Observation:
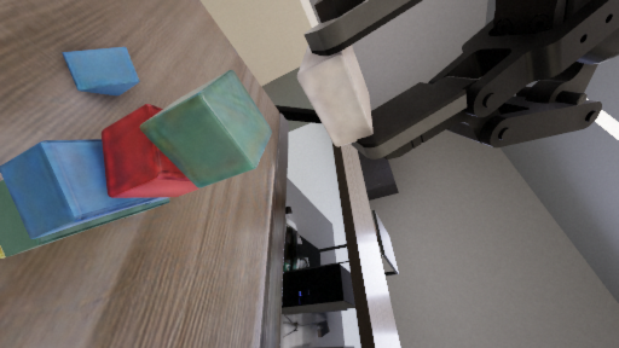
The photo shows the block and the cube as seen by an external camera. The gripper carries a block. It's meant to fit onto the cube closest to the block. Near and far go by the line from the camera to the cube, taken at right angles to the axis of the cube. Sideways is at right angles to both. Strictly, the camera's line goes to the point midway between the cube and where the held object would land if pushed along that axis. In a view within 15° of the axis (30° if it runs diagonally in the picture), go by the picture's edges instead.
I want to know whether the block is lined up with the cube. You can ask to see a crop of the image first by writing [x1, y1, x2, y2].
[210, 0, 440, 230]
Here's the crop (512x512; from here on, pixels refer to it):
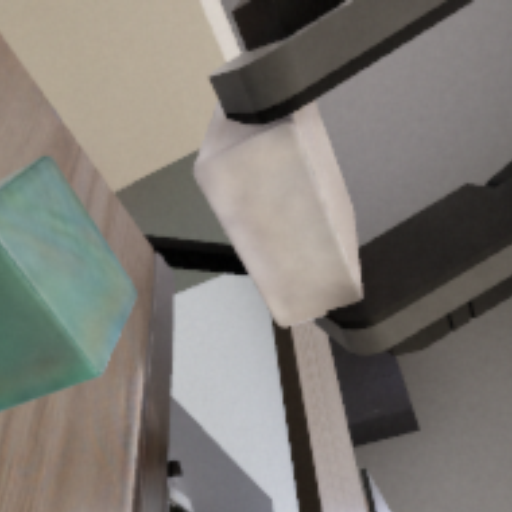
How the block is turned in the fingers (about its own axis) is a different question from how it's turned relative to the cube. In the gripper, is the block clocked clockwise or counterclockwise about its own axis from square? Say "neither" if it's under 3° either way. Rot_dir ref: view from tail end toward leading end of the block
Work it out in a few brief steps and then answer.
Across its leading end, its midline runs from [203, 126] to [282, 282]
Square in the fingers, that would run from [205, 121] to [282, 288]
So it's rolled about 8° counterclockwise
Answer: counterclockwise
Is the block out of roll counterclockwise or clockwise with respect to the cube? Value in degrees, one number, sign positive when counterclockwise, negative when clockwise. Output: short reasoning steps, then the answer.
Across its leading end, its midline runs from [203, 126] to [282, 282]
Matched to the cube, that would run from [205, 121] to [282, 288]
So it's rolled about 8° counterclockwise
Answer: +8
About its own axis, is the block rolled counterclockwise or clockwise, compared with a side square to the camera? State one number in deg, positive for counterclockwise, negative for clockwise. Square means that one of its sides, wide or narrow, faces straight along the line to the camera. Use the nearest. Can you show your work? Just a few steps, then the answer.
Across its leading end, its midline runs from [203, 126] to [282, 282]
Square to the camera, that would run from [213, 118] to [278, 297]
So it's rolled about 25° counterclockwise
Answer: +25
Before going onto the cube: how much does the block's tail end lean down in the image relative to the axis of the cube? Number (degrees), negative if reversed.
+1
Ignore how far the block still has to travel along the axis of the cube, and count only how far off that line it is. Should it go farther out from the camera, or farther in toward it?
Farther in toward the camera, 9.6 mm.
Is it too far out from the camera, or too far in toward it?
Too far out from the camera, 9.6 mm.
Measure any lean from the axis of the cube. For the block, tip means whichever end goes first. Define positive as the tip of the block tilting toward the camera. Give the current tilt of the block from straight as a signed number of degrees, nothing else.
-6
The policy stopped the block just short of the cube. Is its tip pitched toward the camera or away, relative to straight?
Its tip is pitched away from the camera.
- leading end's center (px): [247, 212]
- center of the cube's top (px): [77, 260]
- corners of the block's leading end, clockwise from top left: [214, 92], [285, 240], [279, 332], [187, 169]
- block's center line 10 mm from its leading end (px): [303, 189]
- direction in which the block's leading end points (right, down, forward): [-0.88, 0.24, 0.42]
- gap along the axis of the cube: 28.0 mm
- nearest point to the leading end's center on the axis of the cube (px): [226, 190]
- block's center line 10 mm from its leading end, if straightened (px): [303, 187]
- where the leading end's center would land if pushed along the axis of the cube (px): [111, 273]
